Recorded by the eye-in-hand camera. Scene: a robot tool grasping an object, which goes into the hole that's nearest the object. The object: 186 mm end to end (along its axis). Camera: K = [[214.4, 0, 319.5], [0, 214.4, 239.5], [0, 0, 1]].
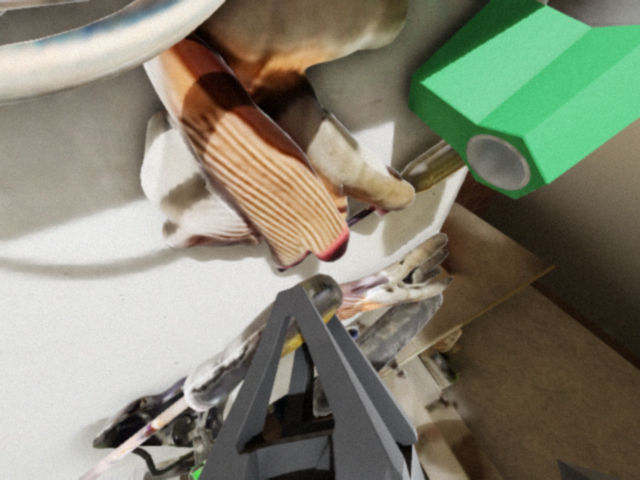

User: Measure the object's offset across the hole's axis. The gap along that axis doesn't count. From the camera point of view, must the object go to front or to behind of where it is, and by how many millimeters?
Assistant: To behind, 2 mm
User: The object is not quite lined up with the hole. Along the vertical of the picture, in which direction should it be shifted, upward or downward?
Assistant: Downward
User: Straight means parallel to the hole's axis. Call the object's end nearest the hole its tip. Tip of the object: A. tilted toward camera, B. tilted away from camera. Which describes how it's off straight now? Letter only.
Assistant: B
